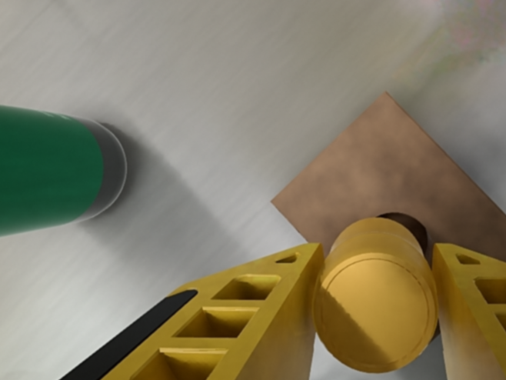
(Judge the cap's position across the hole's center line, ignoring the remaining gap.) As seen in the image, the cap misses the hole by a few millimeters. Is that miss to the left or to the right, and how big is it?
To the left, 7 mm
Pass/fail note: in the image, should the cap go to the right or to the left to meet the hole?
To the right
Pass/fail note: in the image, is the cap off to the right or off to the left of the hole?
Off to the left
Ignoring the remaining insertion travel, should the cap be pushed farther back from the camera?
Yes.
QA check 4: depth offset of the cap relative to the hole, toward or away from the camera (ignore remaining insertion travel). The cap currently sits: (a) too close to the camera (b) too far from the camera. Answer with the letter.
a
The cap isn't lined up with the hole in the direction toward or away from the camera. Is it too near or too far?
Too near
